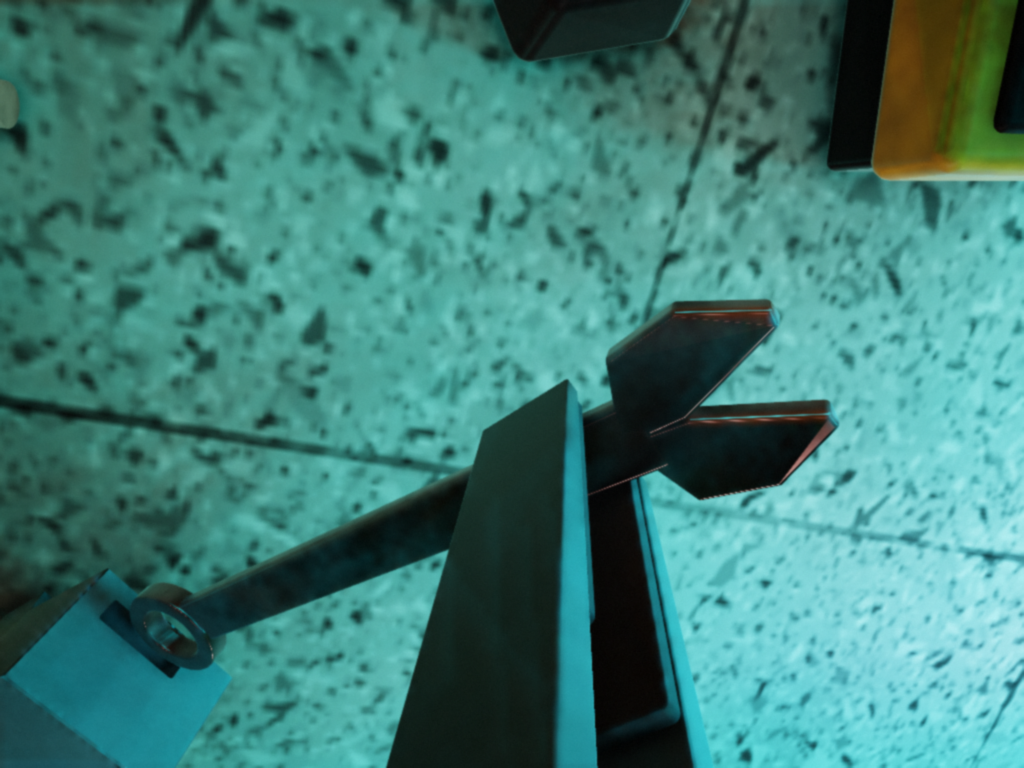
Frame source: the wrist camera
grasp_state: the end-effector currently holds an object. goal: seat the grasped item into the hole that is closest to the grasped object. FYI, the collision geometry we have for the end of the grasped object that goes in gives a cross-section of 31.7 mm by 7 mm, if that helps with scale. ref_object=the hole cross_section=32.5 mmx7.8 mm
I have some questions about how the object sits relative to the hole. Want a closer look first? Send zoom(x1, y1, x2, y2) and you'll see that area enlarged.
zoom(40, 318, 490, 768)
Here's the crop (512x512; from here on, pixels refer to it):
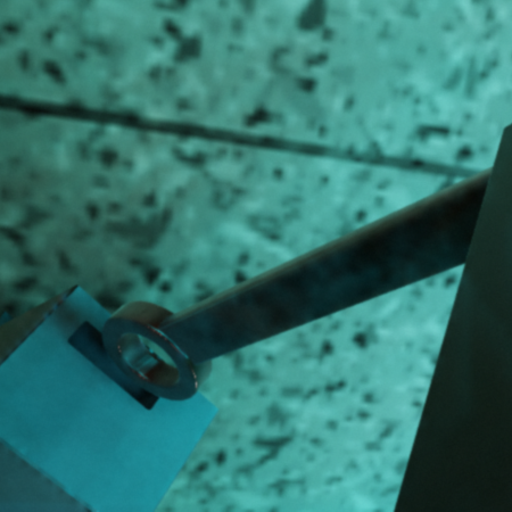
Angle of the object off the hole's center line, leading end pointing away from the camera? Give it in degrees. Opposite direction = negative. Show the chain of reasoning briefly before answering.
Leading end at [130, 362]
50 mm back along its center line: [222, 324]
If it were straight, that would be at [237, 316]
The difference has a component of 16.2 px closer to the camera
At about 3.45 px/mm, that's 16.2 / 3.45 = 4.7 mm
Its tail end leans asin(4.7 / 50) = 5° that way, so its leading end points farther from the camera
Answer: 5
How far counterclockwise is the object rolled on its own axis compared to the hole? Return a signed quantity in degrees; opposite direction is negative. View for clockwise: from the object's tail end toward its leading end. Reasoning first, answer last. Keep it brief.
Across its leading end, its midline runs from [114, 345] to [146, 379]
Matched to the hole, that would run from [112, 347] to [148, 377]
So it's rolled about 5° clockwise
Answer: -5
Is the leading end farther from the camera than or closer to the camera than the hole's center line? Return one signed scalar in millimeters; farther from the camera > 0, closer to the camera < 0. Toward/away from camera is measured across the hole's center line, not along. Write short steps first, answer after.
Leading end at [130, 362], hole at [118, 366]
Gap along the axis ≈ 6.6 mm
Pushed straight in, it lands at [117, 367]
Its miss has a component of 0.7 px closer to the camera
Scale that way ≈ 3.53 px/mm
Offset = 0.7 / 3.53 = 0.2 mm
Answer: -0.2
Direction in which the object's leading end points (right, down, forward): [-0.76, 0.40, 0.51]
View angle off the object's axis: 25 degrees
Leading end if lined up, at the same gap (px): [130, 360]
